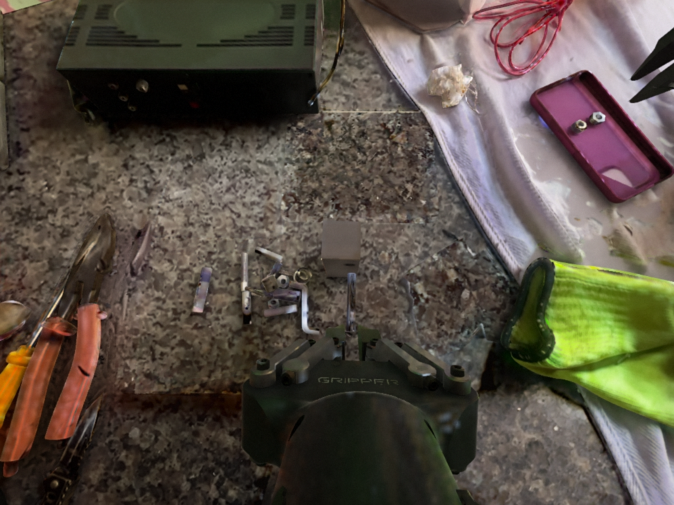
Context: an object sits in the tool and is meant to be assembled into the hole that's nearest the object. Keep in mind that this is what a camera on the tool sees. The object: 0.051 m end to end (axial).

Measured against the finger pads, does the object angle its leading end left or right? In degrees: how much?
0 degrees
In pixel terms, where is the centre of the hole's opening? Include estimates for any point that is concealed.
(349, 264)
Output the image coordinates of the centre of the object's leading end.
(351, 273)
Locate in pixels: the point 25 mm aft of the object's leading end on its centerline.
(351, 303)
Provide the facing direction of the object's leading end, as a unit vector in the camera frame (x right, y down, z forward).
[0.03, -0.97, 0.26]
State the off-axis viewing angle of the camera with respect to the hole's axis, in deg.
77
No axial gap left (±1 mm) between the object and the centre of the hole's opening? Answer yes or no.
no
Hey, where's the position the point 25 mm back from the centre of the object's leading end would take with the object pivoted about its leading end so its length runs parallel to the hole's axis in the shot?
(351, 303)
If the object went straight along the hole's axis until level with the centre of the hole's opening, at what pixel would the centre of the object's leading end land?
(352, 265)
